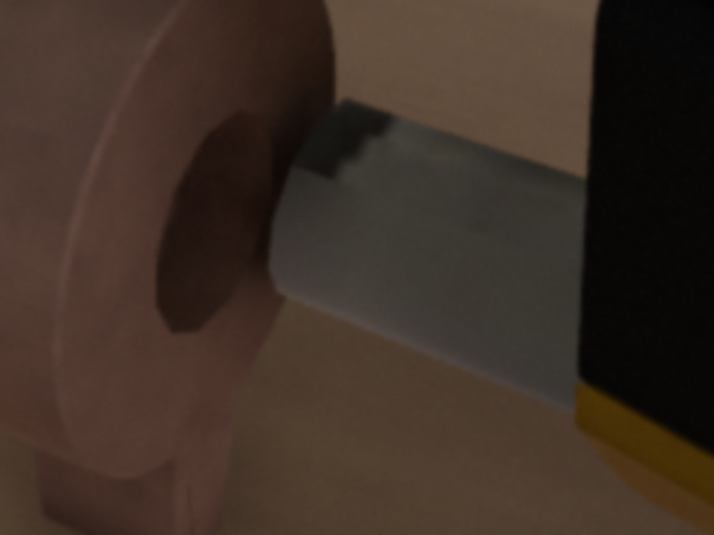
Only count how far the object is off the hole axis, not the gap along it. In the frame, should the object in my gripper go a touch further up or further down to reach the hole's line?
down

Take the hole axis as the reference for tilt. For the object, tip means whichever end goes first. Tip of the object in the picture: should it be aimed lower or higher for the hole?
lower

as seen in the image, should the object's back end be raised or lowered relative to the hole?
it should be raised.

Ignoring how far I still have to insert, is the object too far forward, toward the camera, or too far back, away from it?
It's too far back.
